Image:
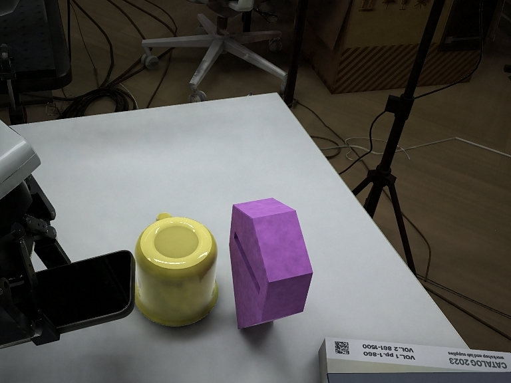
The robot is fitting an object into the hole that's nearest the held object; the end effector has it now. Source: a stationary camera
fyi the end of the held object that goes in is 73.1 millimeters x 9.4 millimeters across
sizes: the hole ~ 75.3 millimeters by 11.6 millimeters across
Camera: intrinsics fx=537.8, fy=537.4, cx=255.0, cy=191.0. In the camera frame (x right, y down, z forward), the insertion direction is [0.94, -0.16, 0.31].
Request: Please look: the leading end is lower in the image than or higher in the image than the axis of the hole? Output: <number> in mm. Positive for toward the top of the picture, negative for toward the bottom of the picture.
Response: 4.9
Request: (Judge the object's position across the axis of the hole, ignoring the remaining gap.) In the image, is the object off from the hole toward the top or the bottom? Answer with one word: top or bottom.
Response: top
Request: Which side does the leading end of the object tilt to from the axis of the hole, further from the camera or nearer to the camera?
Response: nearer
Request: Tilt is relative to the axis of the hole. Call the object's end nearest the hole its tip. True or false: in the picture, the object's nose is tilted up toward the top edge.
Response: True
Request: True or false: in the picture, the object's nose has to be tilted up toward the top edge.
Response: False
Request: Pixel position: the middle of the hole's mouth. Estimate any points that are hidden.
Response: [246, 261]
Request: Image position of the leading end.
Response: [133, 279]
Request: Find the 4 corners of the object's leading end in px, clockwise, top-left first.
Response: [132, 251], [136, 257], [135, 309], [131, 303]
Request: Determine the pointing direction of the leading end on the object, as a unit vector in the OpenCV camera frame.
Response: [0.97, -0.25, -0.03]
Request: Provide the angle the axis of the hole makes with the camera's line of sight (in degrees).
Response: 74.1
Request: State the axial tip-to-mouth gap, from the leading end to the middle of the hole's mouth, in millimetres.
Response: 107.8
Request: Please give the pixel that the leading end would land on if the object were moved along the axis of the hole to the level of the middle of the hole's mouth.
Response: [245, 256]
